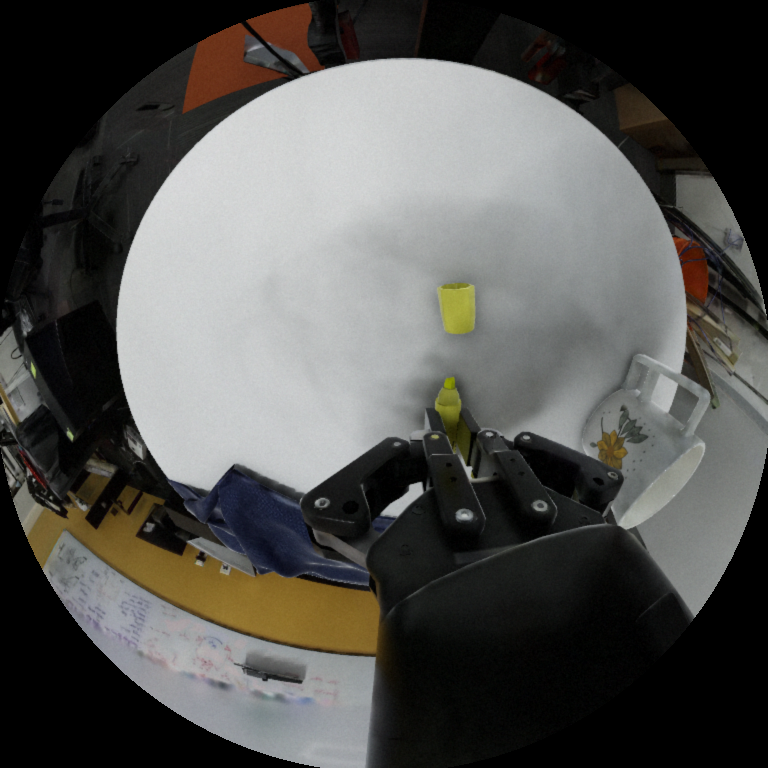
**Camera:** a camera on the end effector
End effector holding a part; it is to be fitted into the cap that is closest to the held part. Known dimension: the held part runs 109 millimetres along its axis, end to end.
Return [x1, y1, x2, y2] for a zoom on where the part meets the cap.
[370, 300, 510, 440]
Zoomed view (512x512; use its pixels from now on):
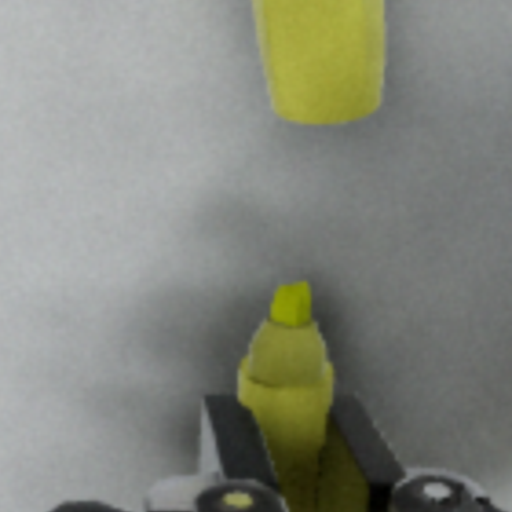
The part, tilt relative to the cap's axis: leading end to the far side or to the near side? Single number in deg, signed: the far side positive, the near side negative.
10
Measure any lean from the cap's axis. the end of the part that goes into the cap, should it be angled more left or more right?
left
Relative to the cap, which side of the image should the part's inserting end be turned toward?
Left
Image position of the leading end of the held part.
x=295, y=279
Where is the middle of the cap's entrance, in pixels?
x=326, y=104
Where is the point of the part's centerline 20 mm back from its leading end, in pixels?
x=287, y=391
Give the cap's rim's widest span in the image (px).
99
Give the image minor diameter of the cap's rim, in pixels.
35
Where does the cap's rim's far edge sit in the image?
x=324, y=88
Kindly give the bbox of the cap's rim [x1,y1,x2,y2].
[277, 87, 375, 122]
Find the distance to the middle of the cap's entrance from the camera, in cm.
14.7 cm
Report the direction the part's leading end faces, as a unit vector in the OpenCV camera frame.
[-0.03, -0.92, -0.38]
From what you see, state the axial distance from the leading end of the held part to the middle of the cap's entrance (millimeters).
29.1
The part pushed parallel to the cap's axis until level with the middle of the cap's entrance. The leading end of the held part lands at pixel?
x=282, y=109
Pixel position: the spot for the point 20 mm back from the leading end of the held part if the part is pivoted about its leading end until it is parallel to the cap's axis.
x=301, y=380
